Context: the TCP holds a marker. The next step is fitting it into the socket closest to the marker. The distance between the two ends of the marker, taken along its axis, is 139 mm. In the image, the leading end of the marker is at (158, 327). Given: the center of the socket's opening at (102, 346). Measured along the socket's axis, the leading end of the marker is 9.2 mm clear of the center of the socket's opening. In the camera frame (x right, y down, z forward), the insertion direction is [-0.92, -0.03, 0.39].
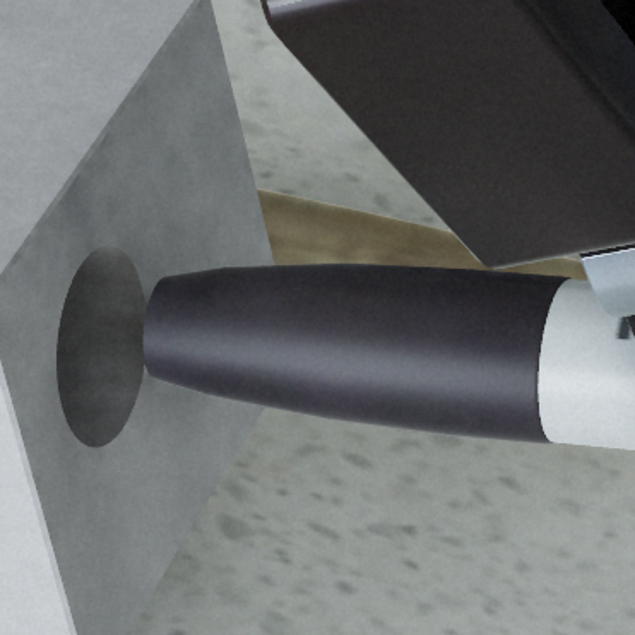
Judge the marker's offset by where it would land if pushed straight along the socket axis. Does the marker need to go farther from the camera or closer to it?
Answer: Farther from the camera, by 3.5 mm.
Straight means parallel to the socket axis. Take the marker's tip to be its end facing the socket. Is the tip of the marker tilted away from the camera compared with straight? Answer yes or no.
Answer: no
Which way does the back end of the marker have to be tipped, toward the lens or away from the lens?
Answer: Toward the lens
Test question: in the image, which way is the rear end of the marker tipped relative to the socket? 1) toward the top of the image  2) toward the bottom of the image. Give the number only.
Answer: 2
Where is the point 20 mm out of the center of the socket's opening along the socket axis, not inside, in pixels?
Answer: (248, 350)
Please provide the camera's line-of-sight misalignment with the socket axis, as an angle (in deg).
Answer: 65
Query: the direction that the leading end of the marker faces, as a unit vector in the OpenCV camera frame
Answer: [-0.96, -0.08, 0.28]
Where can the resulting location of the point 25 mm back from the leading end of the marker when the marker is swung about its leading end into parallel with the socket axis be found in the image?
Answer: (344, 332)
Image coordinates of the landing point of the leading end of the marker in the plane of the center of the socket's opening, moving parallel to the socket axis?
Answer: (91, 325)
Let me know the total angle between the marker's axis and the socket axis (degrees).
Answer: 7
